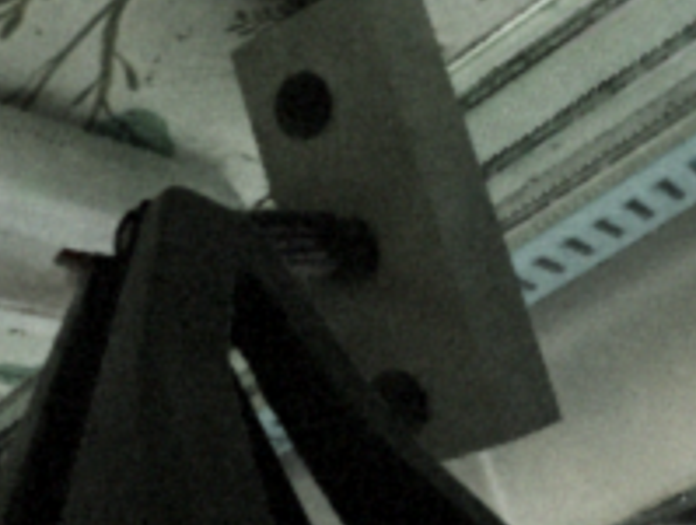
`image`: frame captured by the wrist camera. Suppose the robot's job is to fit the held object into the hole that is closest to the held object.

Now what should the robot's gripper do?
Tilt the held object's rear end 3° further from the camera, pivoting on its leading end. Move the held object 1.9 mm toward the bottom of the picture and 3.2 mm nearer to the camera. Then guide it straight in.
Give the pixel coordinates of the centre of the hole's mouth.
x=348, y=252
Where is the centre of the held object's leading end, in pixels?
x=321, y=241
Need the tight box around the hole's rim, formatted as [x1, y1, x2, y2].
[318, 216, 379, 289]
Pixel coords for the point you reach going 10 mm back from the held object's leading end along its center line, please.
x=286, y=242
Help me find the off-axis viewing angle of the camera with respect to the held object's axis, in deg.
31°
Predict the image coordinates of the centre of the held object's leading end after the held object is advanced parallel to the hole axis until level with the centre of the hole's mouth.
x=330, y=241
